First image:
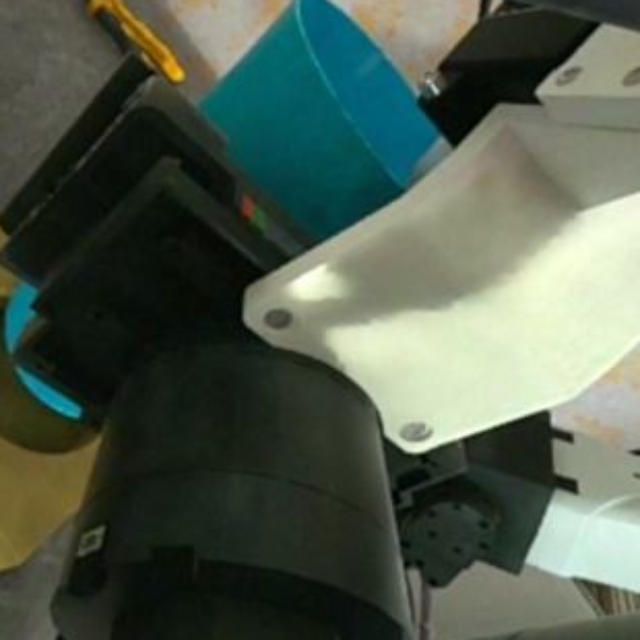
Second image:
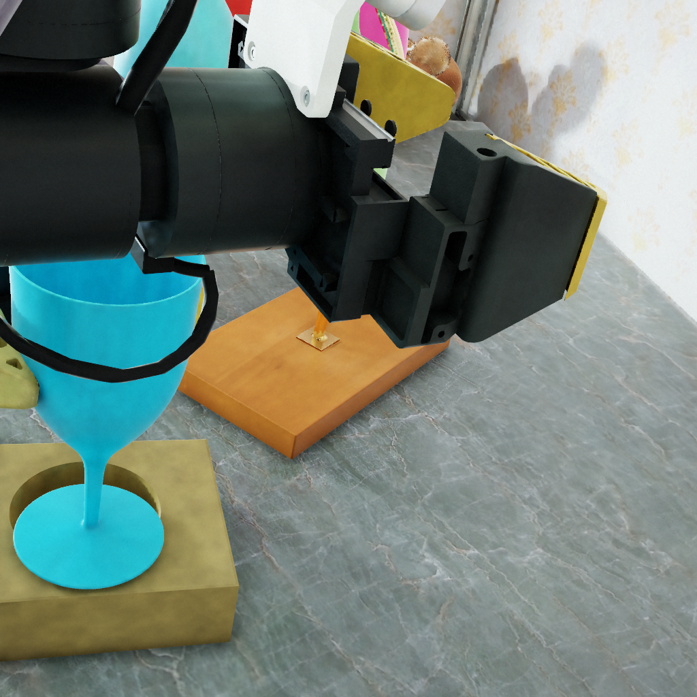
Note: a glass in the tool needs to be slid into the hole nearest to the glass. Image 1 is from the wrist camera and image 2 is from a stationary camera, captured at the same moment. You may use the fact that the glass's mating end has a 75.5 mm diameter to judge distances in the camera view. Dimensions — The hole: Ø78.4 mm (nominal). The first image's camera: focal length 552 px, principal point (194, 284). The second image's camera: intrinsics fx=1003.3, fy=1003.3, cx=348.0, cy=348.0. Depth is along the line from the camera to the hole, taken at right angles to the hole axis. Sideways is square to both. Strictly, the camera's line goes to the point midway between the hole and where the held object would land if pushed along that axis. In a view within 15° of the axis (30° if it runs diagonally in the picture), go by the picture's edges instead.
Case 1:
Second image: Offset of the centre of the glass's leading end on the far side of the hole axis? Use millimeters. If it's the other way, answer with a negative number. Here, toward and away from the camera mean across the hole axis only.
-21
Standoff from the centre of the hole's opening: 2 mm
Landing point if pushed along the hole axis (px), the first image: (79, 341)
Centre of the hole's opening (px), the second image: (86, 509)
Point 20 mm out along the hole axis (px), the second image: (87, 481)
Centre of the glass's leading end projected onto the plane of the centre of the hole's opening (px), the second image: (89, 537)
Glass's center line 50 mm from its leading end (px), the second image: (94, 461)
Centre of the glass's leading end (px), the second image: (90, 534)
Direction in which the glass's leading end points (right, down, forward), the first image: [-0.66, 0.45, 0.60]
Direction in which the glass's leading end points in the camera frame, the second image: [-0.18, 0.82, 0.54]
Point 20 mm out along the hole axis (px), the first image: (72, 346)
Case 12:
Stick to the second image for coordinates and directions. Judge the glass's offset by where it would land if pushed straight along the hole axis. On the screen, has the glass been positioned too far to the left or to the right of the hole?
It has been positioned too far to the right.
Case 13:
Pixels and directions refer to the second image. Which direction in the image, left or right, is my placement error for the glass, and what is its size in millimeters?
Right, 2 mm
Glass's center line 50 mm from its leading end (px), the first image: (147, 292)
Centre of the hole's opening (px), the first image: (48, 363)
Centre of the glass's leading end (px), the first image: (82, 339)
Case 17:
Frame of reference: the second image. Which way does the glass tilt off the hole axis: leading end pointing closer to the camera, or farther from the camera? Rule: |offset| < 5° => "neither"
neither
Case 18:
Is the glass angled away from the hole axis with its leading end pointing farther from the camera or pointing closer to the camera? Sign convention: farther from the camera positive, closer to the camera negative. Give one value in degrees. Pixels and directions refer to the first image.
0
